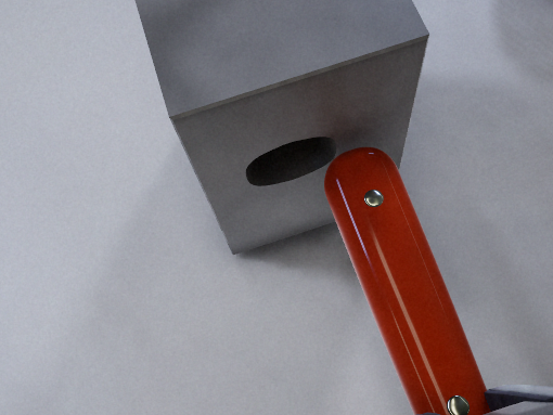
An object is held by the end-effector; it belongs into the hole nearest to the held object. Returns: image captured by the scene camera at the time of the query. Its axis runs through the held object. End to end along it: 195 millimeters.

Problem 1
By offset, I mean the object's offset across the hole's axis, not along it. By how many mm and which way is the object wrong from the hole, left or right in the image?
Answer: 14.8 mm right

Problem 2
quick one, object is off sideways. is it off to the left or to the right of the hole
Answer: to the right
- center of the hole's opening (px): (291, 162)
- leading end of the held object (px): (349, 153)
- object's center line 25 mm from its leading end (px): (384, 239)
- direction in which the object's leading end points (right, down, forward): [-0.29, -0.88, 0.37]
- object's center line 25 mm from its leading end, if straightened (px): (385, 238)
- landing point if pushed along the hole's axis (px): (345, 142)
